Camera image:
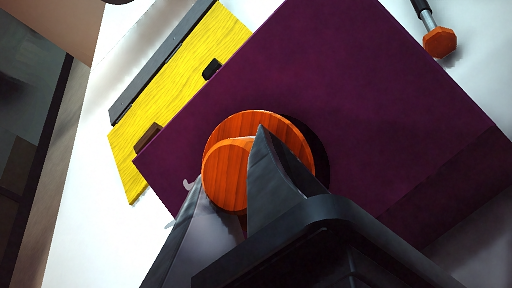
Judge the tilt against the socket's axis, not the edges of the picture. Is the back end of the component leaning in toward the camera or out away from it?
away
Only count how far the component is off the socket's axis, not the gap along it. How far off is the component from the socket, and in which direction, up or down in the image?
1.5 mm up
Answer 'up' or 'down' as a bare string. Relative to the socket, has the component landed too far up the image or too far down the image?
up
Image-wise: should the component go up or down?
Down
